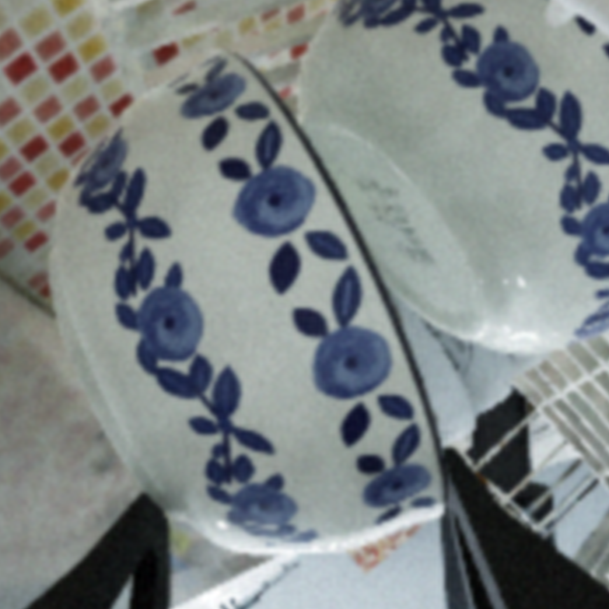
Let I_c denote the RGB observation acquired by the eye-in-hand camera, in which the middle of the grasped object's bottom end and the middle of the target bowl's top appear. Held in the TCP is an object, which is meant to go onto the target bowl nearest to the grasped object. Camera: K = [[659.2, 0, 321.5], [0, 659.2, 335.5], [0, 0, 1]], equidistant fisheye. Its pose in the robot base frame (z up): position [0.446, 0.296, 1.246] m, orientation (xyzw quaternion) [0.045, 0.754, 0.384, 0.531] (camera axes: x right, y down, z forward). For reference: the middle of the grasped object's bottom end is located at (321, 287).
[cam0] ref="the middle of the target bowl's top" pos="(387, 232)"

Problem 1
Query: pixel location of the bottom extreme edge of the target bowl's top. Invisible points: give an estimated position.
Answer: (474, 343)
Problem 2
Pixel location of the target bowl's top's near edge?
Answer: (431, 197)
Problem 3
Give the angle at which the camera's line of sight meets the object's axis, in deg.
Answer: 81.3
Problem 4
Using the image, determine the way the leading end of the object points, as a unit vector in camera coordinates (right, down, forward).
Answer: [0.90, -0.43, 0.12]
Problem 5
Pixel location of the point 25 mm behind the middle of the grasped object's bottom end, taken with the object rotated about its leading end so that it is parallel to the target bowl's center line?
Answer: (257, 338)
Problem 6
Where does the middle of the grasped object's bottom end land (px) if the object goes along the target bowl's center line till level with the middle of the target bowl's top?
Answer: (389, 232)
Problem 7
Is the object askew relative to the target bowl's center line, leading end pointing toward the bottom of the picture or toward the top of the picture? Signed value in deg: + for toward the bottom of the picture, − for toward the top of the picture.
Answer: +13.5
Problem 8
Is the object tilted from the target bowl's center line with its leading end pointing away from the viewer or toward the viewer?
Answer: Toward
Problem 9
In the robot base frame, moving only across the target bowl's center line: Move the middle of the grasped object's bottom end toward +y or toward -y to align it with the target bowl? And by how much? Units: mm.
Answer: 0.0 mm
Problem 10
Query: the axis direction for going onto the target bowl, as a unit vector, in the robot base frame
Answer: [0.00, 0.00, -1.00]
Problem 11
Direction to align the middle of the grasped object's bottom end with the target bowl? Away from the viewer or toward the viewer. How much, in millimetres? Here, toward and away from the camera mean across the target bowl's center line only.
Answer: Hard to tell from this view: probably between 11.0 mm toward and 5.0 mm away. A closer look or another angle would help.
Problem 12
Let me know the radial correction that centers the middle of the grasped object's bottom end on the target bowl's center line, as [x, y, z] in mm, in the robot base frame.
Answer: [1.2, 0.0, 0.0]
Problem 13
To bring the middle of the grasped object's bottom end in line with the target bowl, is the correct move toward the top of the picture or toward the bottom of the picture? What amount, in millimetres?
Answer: 0.6 mm up
